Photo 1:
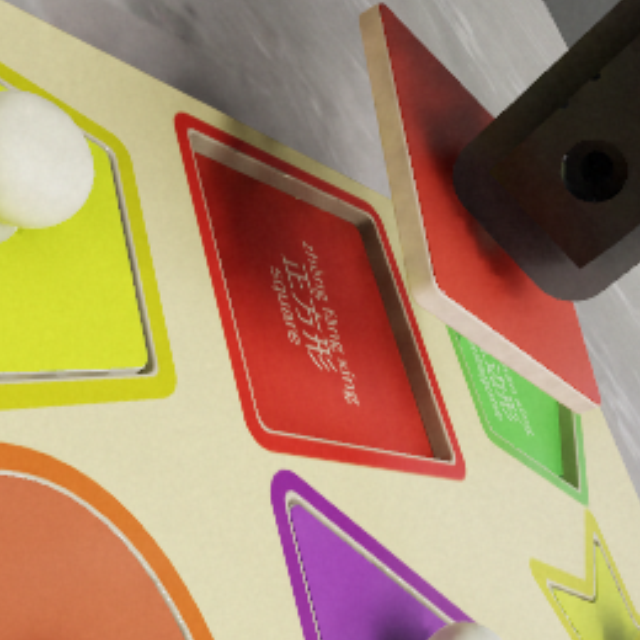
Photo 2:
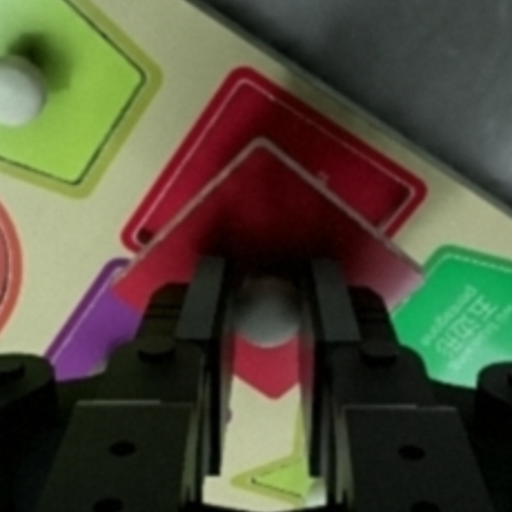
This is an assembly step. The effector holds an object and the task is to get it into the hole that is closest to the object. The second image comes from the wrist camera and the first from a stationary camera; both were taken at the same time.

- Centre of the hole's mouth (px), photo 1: x=327, y=302
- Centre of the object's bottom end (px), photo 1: x=471, y=218
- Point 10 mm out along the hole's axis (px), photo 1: x=383, y=268
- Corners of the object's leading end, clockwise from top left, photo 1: x=355, y=10, x=511, y=164, x=580, y=418, x=409, y=300
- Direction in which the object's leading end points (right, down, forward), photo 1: [-0.78, 0.40, 0.48]
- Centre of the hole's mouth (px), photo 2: x=272, y=215
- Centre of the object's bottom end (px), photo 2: x=268, y=275
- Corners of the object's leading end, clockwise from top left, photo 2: x=109, y=280, x=260, y=132, x=427, y=270, x=274, y=391
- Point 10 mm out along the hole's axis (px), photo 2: x=272, y=237
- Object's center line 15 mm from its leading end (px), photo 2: x=267, y=326
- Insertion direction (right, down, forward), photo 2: [-0.02, -0.46, 0.89]
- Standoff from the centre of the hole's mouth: 24.1 mm
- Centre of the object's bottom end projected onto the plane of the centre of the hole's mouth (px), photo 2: x=269, y=216
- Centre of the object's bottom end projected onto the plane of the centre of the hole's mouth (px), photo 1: x=327, y=305
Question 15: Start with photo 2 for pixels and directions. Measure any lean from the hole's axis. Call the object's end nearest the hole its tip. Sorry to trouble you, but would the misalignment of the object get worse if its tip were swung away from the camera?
No
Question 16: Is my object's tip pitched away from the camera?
No.
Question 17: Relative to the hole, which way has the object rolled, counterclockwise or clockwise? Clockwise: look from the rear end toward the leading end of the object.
Clockwise
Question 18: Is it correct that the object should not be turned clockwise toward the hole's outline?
Yes
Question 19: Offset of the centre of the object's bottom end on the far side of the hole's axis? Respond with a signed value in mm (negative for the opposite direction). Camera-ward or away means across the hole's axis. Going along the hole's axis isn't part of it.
0.3
